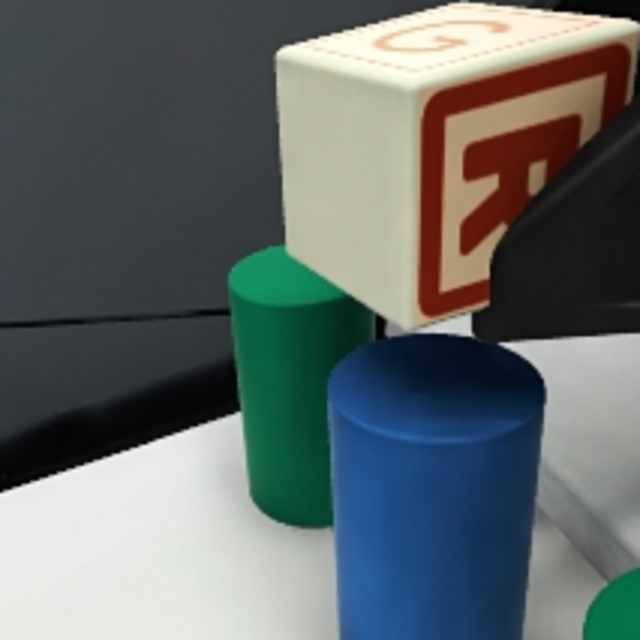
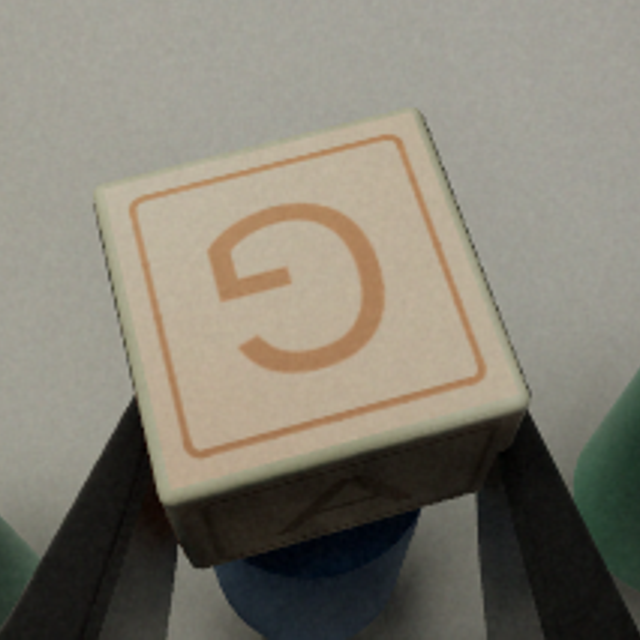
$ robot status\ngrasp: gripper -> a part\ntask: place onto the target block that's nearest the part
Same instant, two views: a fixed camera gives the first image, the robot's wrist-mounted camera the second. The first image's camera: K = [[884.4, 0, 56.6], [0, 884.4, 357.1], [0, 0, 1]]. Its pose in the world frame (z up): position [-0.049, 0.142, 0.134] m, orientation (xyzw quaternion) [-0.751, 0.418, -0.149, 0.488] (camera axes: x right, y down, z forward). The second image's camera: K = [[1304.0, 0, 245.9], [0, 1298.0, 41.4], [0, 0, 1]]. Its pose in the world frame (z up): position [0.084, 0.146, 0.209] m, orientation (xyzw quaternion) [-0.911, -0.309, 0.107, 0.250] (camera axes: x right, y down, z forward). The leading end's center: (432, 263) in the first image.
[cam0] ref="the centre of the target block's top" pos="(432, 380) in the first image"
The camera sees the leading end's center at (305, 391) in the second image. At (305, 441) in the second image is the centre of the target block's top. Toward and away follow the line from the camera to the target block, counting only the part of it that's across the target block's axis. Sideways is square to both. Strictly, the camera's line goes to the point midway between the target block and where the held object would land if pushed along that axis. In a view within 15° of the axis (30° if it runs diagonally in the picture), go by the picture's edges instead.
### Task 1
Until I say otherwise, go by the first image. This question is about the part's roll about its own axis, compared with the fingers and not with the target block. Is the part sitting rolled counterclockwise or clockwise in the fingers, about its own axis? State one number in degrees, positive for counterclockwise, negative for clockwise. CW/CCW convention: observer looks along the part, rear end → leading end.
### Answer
18

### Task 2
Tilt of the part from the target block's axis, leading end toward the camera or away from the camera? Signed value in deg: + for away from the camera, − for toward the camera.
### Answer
-1

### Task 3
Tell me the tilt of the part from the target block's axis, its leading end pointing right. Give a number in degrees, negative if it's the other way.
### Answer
1

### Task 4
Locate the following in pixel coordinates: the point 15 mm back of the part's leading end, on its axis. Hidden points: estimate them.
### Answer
(434, 153)

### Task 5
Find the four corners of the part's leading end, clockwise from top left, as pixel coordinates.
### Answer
(283, 256), (453, 206), (614, 273), (408, 338)

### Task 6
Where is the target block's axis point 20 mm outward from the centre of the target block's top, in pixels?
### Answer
(435, 251)

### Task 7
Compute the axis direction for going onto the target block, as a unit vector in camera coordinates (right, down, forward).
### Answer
[0.18, 0.86, 0.48]

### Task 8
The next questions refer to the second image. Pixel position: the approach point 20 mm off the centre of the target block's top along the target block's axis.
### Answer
(305, 388)

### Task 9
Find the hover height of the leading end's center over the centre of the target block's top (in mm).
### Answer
18.2

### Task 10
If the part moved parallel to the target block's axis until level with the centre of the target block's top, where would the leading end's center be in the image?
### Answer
(305, 438)

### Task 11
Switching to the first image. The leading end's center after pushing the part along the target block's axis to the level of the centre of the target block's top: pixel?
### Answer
(430, 380)
